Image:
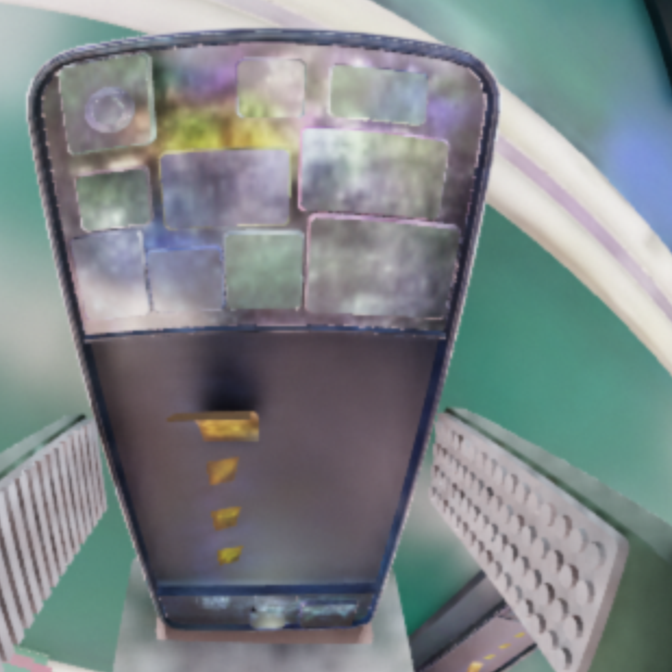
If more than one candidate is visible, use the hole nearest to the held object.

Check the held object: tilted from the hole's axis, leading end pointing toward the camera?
no
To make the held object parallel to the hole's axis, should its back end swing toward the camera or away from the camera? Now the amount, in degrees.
4° away
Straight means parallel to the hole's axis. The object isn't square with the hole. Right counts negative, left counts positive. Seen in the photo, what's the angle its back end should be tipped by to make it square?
-4°
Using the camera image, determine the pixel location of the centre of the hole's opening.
[265, 629]
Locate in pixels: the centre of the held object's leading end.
[267, 623]
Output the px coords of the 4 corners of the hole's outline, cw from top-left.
[158, 612], [370, 617], [374, 643], [154, 639]
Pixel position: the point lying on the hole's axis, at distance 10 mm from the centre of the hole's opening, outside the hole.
[267, 614]
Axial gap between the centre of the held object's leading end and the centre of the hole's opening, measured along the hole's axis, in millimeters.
3.7 mm
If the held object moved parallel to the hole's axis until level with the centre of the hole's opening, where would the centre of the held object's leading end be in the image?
[266, 629]
